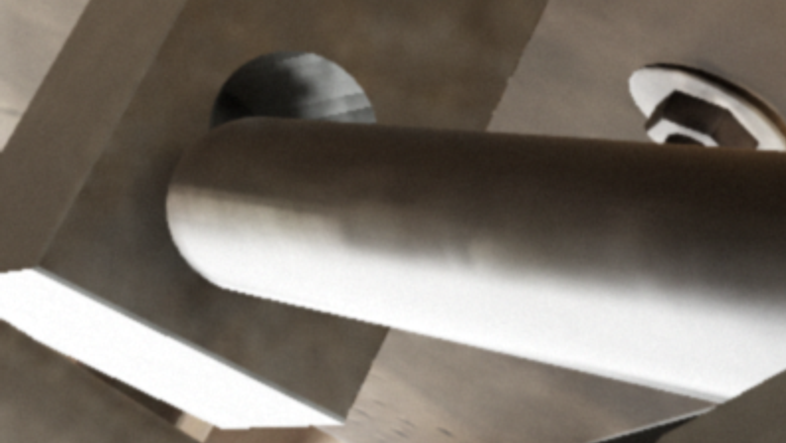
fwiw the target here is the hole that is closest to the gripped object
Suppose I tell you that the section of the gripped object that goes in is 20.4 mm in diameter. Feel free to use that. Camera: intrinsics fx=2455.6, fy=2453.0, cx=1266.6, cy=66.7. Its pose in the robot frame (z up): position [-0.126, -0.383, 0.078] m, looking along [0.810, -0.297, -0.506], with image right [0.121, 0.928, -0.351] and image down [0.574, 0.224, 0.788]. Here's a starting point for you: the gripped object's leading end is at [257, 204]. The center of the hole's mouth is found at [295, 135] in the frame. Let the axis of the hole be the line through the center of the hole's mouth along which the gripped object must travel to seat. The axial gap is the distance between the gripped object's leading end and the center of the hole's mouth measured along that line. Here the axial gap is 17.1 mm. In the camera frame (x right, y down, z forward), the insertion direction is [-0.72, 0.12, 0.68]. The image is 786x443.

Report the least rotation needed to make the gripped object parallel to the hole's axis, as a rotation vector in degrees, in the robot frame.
[-8, -5, -1]
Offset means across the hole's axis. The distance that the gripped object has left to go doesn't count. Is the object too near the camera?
Yes
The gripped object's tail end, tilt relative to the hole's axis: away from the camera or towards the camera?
towards
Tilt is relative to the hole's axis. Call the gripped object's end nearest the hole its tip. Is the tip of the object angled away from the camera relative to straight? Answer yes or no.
yes
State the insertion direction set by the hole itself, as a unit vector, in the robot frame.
[0.53, -0.85, 0.00]
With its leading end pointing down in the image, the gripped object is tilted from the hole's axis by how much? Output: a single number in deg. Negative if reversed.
-6
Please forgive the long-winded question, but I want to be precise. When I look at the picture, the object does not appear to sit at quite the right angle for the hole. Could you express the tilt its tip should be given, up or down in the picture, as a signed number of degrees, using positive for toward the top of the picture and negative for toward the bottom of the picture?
-6°
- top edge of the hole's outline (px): [277, 49]
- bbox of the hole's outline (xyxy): [209, 51, 378, 220]
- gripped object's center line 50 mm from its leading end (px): [429, 229]
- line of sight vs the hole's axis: 26°
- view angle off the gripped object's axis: 18°
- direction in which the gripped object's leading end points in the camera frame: [-0.65, -0.01, 0.76]
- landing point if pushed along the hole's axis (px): [193, 215]
